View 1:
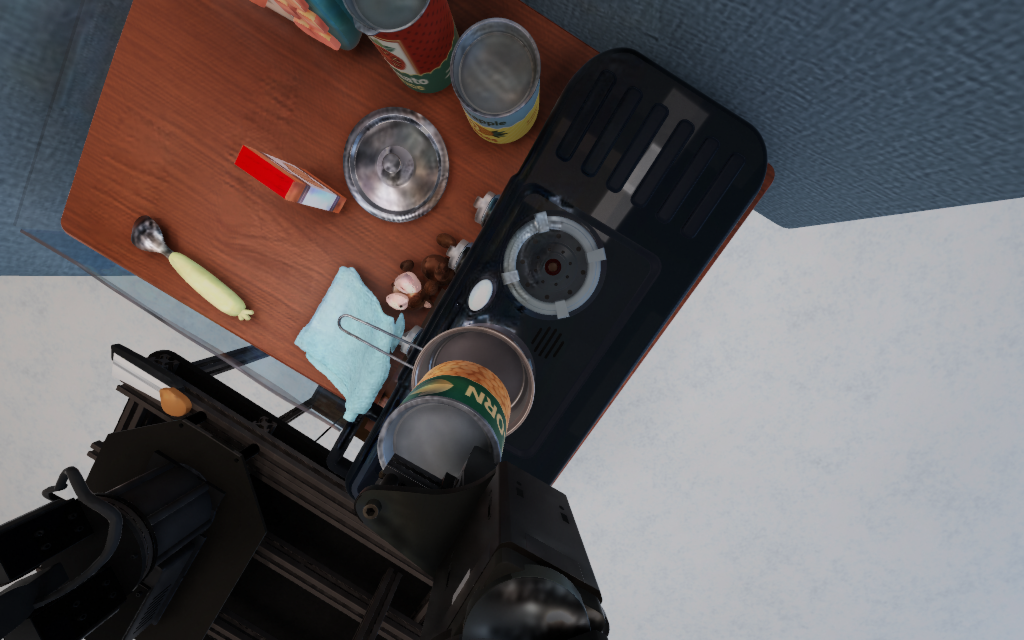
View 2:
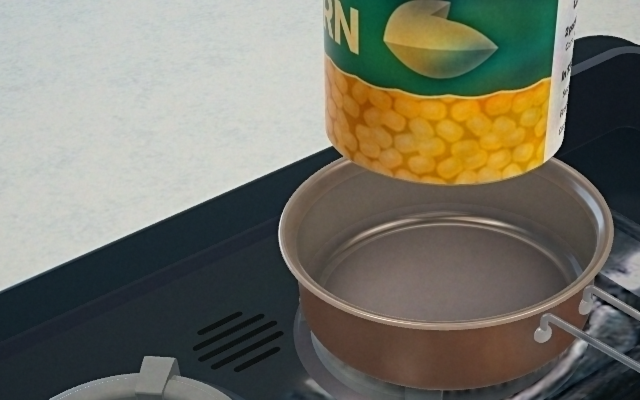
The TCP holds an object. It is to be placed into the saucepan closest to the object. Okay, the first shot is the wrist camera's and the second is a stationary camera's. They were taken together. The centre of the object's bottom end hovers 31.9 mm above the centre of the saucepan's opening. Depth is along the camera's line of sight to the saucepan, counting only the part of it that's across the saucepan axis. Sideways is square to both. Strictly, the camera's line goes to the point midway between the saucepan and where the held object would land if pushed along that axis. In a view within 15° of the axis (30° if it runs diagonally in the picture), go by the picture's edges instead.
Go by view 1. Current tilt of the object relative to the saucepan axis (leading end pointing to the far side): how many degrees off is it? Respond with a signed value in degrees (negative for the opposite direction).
-5
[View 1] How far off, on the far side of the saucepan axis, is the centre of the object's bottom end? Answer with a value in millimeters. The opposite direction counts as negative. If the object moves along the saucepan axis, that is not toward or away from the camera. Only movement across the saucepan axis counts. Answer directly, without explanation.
0.3
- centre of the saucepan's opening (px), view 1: (472, 387)
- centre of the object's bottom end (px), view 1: (463, 405)
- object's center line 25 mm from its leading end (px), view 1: (453, 424)
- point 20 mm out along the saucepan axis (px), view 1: (467, 397)
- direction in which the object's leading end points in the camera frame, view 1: [0.10, -0.24, 0.97]
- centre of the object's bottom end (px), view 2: (443, 127)
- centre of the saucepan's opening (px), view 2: (444, 220)
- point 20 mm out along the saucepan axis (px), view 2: (442, 163)
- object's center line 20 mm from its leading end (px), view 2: (446, 61)
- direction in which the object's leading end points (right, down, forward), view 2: [0.01, 0.86, 0.51]
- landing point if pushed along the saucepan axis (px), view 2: (445, 220)
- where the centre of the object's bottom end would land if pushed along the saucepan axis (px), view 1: (471, 388)
